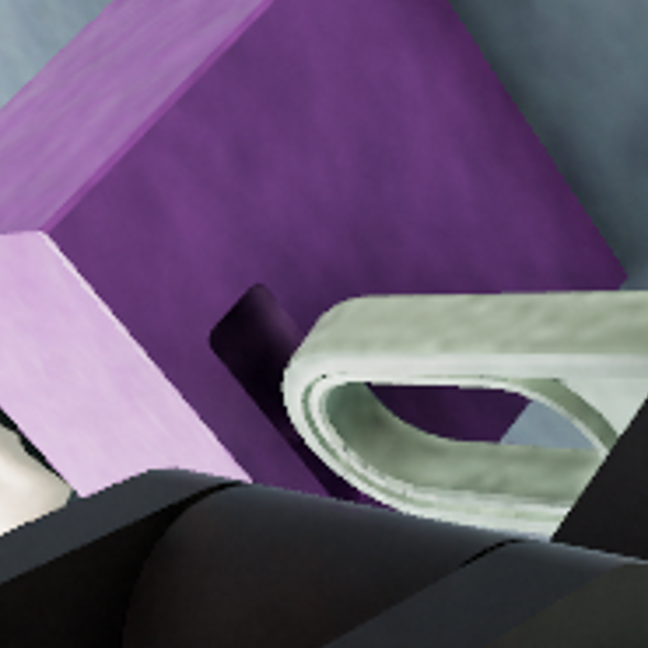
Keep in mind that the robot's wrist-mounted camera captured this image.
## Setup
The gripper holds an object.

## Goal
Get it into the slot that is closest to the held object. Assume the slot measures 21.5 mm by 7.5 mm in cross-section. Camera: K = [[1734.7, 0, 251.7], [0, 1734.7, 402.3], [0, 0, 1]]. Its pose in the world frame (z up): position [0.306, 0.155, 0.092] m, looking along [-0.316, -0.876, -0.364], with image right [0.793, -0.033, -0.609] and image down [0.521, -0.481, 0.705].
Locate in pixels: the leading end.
[315, 406]
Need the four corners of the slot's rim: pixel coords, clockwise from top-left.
[259, 277], [398, 457], [348, 519], [203, 339]
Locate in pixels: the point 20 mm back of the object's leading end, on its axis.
[508, 417]
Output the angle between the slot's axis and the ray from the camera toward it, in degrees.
35°
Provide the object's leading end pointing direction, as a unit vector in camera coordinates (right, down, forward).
[-0.71, -0.04, 0.70]
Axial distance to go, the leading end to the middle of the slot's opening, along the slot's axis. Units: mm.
1.4 mm
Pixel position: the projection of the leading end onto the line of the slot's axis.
[314, 401]
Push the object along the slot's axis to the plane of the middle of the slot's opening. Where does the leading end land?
[305, 406]
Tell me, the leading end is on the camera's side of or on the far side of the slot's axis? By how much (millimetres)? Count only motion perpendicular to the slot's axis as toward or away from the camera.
far side, 0.1 mm
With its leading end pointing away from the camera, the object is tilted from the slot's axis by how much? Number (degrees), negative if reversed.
-12
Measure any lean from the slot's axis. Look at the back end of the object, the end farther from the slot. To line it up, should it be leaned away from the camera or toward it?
Toward it
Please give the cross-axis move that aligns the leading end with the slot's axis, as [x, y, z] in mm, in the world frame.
[-0.3, 0.3, -0.3]
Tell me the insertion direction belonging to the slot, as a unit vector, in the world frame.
[-0.72, -0.69, 0.00]
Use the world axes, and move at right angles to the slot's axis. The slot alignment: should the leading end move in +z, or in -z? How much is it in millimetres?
-z, 0.3 mm
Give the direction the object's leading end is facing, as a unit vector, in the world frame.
[-0.81, -0.57, 0.15]
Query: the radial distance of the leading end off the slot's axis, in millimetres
0.5 mm
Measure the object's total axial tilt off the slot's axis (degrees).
12°
